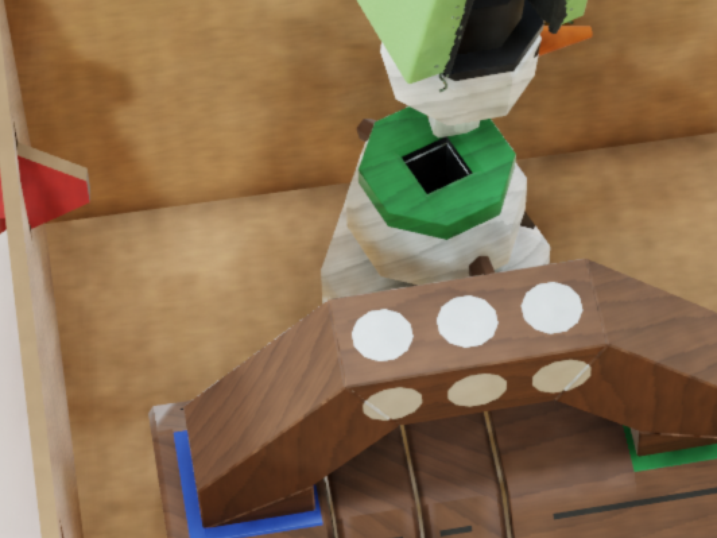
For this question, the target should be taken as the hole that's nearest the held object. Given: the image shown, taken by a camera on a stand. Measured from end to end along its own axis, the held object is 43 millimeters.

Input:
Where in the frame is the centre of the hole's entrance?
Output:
(437, 160)

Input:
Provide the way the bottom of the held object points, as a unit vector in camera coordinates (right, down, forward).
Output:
[-0.08, 0.56, 0.83]

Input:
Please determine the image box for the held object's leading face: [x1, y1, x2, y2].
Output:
[424, 104, 472, 142]

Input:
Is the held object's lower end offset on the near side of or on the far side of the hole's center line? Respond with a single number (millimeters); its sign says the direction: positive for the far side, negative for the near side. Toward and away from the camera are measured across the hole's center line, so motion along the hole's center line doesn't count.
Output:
+7.4

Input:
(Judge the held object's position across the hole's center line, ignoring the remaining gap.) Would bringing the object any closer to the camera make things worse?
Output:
No

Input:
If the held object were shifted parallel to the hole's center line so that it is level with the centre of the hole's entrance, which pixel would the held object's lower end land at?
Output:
(448, 125)

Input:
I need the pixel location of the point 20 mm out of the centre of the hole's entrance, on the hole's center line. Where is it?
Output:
(437, 90)

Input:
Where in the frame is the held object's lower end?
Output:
(448, 123)

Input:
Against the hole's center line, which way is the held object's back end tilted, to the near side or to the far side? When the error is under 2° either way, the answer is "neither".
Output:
neither

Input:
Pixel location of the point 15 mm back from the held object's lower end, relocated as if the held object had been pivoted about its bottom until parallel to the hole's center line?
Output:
(449, 70)

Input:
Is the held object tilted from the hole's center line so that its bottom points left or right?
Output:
Left

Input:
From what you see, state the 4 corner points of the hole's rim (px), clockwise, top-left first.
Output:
(395, 151), (448, 127), (478, 170), (425, 194)

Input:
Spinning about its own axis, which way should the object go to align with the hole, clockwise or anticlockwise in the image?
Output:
It should go anticlockwise.
